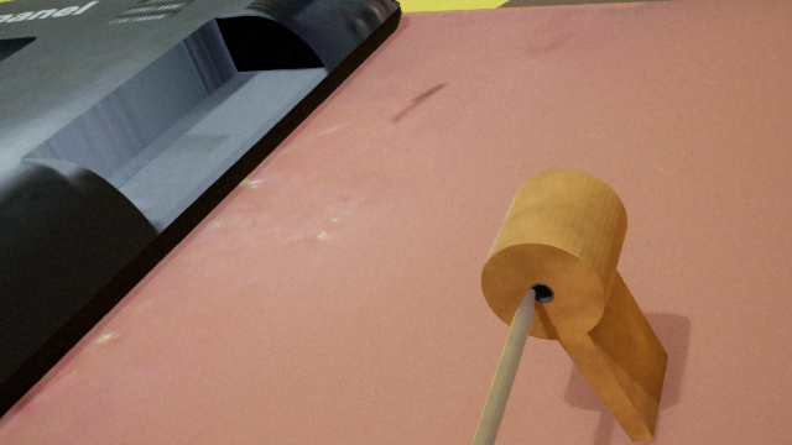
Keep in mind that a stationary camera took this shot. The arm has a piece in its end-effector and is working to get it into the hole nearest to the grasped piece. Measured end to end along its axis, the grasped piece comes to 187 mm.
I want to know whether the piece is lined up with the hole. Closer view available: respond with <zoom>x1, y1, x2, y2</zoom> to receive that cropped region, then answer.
<zoom>450, 250, 600, 400</zoom>
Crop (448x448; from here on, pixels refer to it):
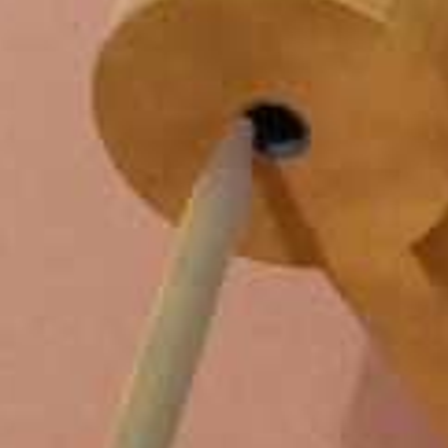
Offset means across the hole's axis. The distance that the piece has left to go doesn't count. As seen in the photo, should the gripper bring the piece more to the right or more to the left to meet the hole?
It should bring it more to the right.
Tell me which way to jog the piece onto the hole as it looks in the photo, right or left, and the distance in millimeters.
Right, 2.2 millimeters
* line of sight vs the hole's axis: 42.5°
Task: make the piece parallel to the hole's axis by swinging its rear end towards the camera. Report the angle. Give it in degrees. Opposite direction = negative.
2.6
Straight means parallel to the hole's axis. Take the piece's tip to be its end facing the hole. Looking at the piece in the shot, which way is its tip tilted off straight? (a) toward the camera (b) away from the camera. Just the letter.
a
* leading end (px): (244, 124)
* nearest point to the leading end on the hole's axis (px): (272, 130)
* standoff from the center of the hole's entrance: 0.2 mm
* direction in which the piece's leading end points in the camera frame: [0.32, -0.62, 0.71]
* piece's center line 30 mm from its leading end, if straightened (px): (141, 400)
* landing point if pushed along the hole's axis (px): (244, 123)
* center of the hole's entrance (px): (273, 129)
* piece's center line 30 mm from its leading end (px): (149, 417)
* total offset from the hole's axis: 2.2 mm
